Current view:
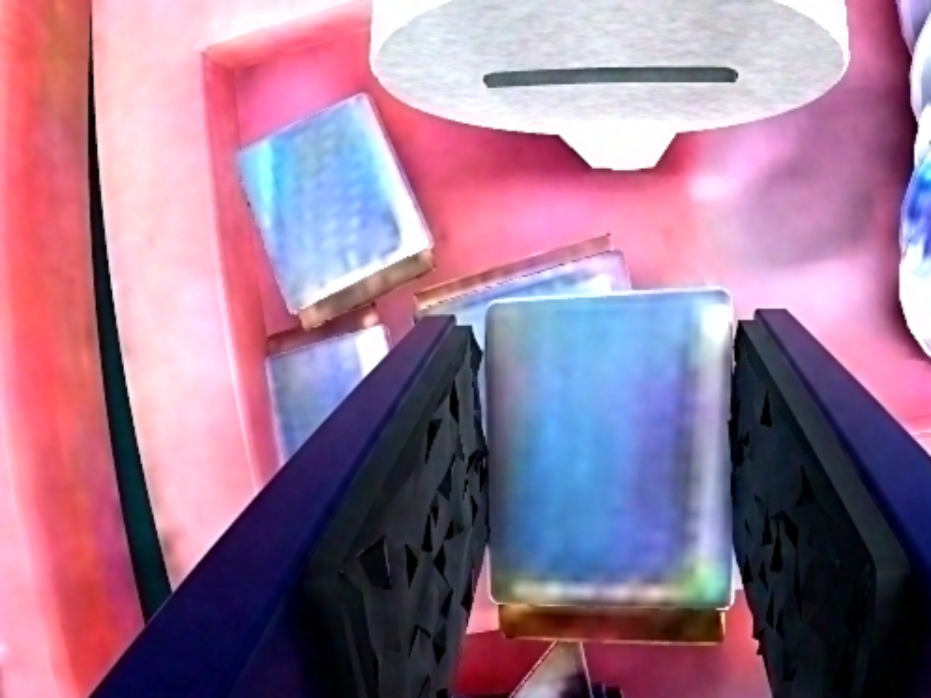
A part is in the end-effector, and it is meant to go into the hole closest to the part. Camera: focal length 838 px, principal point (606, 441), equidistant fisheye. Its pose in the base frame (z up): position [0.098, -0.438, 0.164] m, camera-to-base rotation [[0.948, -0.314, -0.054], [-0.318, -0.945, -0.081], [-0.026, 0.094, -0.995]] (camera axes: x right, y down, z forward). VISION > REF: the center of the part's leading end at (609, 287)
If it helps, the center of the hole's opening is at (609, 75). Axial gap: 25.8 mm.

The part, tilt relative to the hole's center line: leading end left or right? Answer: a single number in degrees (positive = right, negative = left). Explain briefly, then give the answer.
Leading end at (609, 287)
30 mm back along its center line: (613, 555)
If it were straight, that would be at (611, 555)
The difference has a component of 1.4 px right
At about 8.85 px/mm, that's 1.4 / 8.85 = 0.2 mm
Its tail end leans asin(0.2 / 30) = 0° that way
Answer: 0
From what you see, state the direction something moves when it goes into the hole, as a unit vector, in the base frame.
[0.31, 0.95, 0.00]
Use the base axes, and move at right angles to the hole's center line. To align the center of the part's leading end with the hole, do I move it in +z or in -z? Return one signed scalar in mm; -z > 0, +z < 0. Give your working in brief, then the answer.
Move right ≈ 0.2 mm, along [0.95, -0.31, -0.02]
Move away from the camera ≈ 2.9 mm, along [-0.02, 0.01, -1.00]
z: 0.2 × -0.02 + 2.9 × -1.0 = -2.9 mm
Answer: +2.9
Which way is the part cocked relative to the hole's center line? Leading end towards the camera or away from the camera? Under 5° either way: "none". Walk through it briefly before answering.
Leading end at (609, 287)
30 mm back along its center line: (613, 555)
If it were straight, that would be at (611, 555)
The difference has a component of 0.4 px towards the camera
At about 2.01 px/mm, that's 0.4 / 2.01 = 0.2 mm
Its tail end leans asin(0.2 / 30) = 0° that way
Answer: none
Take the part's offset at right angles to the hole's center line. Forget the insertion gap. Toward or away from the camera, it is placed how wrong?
Too much toward the camera
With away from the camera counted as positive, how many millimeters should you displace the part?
2.9 mm
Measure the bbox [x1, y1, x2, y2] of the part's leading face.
[490, 285, 732, 291]
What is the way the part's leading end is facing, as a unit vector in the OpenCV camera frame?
[-0.01, -1.00, -0.09]
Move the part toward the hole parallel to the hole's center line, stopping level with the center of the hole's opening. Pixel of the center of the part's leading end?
(607, 66)
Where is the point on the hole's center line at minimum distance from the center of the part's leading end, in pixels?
(611, 290)
